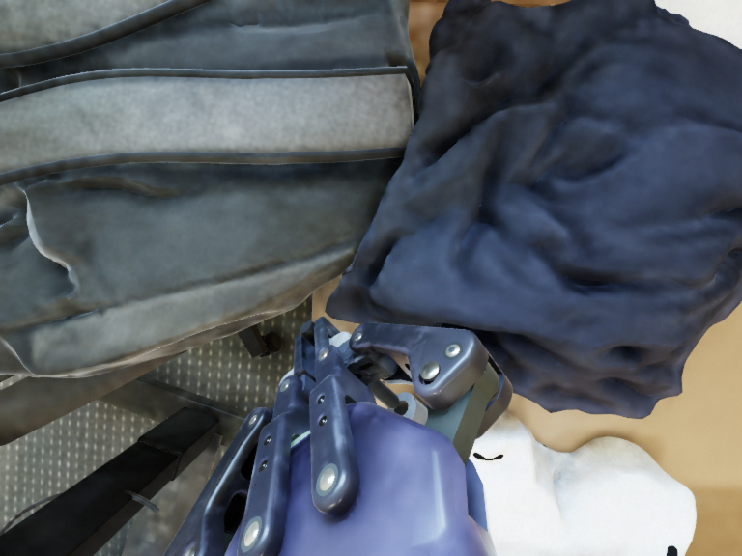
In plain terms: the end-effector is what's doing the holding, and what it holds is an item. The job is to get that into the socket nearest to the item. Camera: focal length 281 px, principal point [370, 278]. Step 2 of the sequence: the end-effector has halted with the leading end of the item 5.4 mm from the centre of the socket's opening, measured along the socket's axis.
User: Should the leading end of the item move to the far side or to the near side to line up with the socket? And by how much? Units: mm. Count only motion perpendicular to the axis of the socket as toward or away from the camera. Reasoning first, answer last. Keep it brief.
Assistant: Leading end at [394, 403], socket at [401, 408]
Gap along the axis ≈ 5.4 mm
Pushed straight in, it lands at [398, 406]
Its miss has a component of 2.8 px to the far side
Scale that way ≈ 1.08 px/mm
Offset = 2.8 / 1.08 = 2.6 mm
So: 2.6 mm to the near side
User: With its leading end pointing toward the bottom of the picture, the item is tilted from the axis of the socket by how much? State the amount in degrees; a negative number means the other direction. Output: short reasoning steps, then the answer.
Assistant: Leading end at [394, 403]
50 mm back along its center line: [352, 367]
If it were straight, that would be at [352, 366]
The difference has a component of 0.7 px toward the bottom of the picture
At about 1.61 px/mm, that's 0.7 / 1.61 = 0.4 mm
Its rear end leans asin(0.4 / 50) = 0° that way
So: 0
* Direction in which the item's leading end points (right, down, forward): [0.58, 0.67, 0.47]
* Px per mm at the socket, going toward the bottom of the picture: 1.4
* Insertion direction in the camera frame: [0.58, 0.68, 0.45]
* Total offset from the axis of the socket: 2.6 mm
